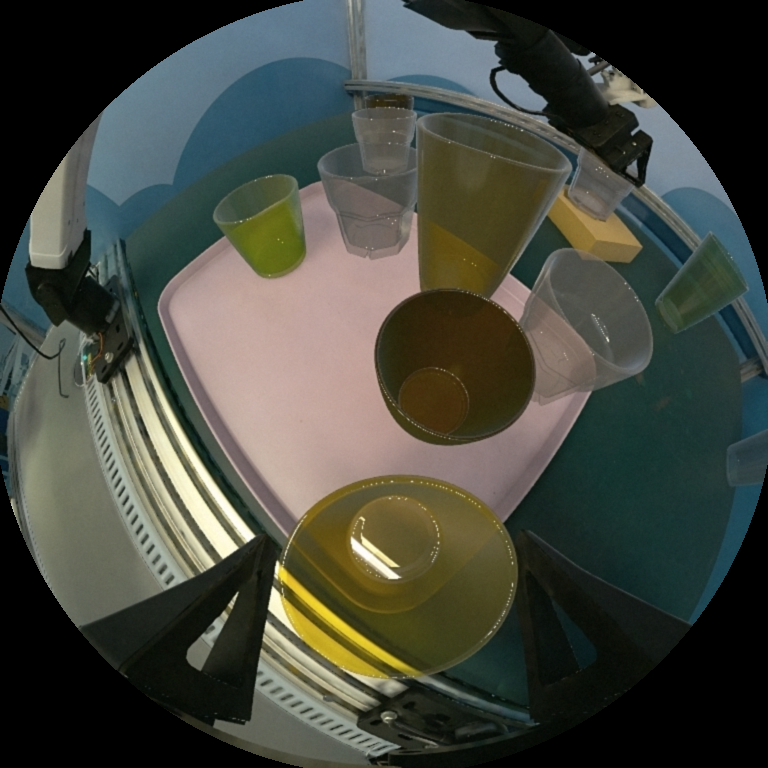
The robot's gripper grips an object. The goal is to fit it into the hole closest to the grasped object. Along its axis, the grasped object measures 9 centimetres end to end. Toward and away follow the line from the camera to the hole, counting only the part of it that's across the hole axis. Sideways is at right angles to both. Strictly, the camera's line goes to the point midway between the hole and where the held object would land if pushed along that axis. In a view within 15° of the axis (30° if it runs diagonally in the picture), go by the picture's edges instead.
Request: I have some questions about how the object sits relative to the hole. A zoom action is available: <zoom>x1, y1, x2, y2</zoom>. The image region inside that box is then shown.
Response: <zoom>540, 150, 640, 250</zoom>
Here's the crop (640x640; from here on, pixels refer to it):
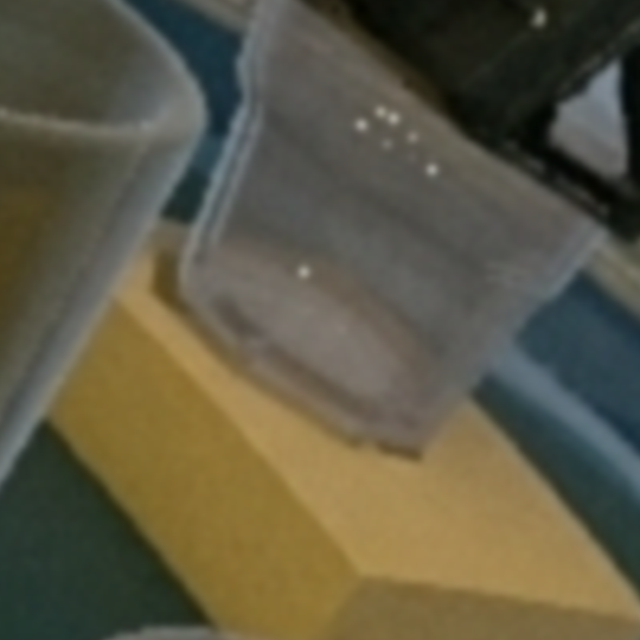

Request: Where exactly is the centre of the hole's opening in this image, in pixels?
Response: (289, 350)

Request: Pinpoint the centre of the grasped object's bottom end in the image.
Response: (302, 352)

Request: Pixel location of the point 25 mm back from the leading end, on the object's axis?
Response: (350, 267)

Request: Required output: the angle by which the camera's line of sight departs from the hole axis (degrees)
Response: 70.5

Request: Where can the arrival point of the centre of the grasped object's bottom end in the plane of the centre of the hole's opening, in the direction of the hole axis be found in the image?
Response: (297, 361)

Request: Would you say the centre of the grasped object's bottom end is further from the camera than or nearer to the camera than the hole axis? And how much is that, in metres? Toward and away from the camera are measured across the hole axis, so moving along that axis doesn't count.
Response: Unclear from this view: probably between 0.018 m nearer and 0.002 m further. A closer look or another angle would help.
